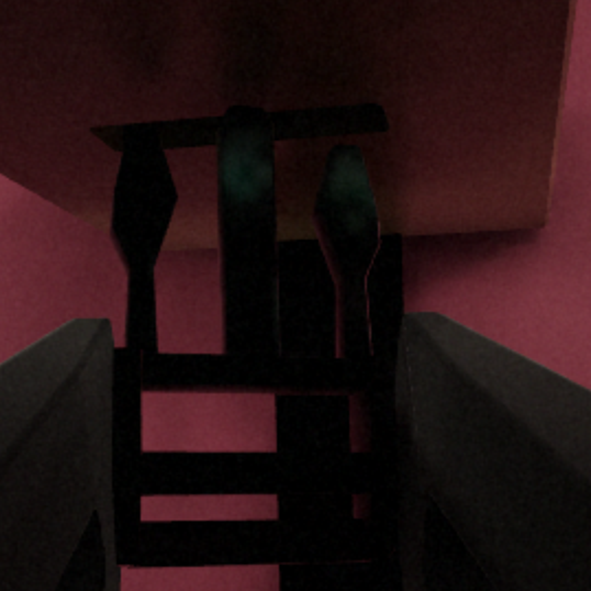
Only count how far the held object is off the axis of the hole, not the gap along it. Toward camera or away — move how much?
7.1 mm away from the camera.
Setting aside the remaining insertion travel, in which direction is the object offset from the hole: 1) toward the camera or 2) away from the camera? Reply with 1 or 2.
1
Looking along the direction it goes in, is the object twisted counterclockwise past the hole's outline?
No.
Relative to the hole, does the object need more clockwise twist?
No.
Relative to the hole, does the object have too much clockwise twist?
Yes.
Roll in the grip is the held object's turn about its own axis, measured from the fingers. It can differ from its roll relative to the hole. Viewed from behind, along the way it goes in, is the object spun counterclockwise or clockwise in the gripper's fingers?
clockwise
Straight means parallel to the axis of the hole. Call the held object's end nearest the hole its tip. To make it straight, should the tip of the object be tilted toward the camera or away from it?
The tip should be tilted 6.8° toward the camera.
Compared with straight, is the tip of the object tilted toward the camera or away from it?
The tip is tilted 6.8° away from the camera.
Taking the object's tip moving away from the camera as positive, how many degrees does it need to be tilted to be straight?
-6.8°
